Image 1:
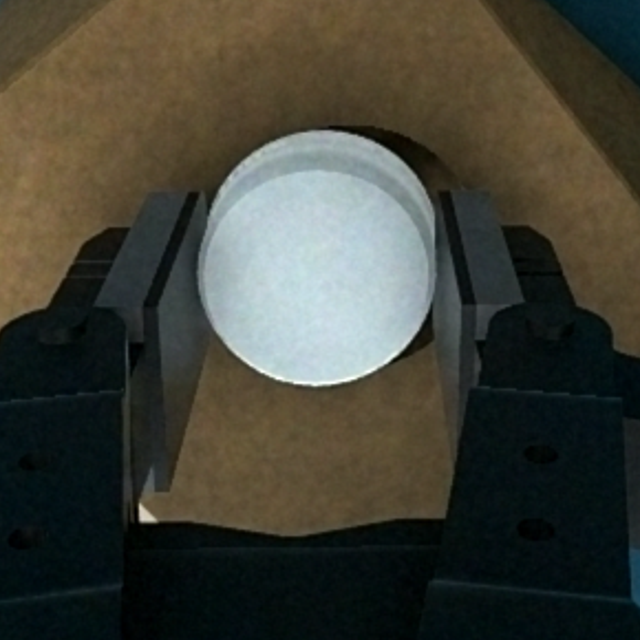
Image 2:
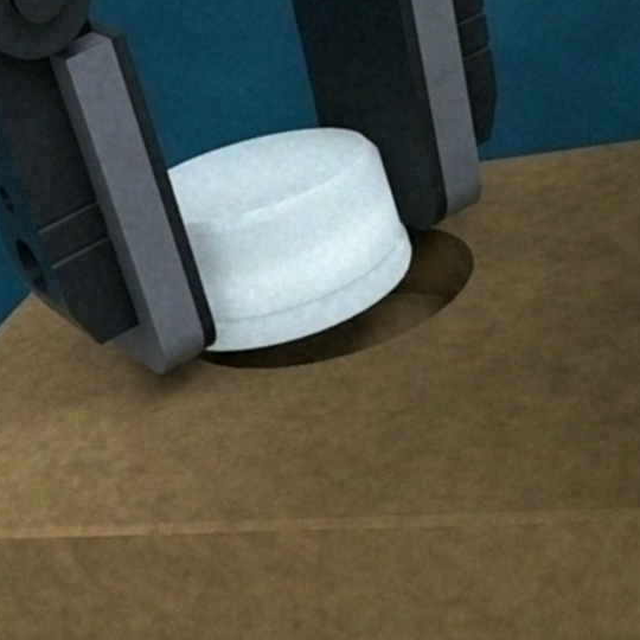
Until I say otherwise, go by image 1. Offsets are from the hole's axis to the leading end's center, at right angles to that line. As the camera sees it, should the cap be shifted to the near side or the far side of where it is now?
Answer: the far side
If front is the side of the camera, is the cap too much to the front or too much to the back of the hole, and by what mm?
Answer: Too much to the front, 2.2 mm.
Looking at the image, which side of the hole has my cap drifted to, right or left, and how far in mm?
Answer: Left, 3.8 mm
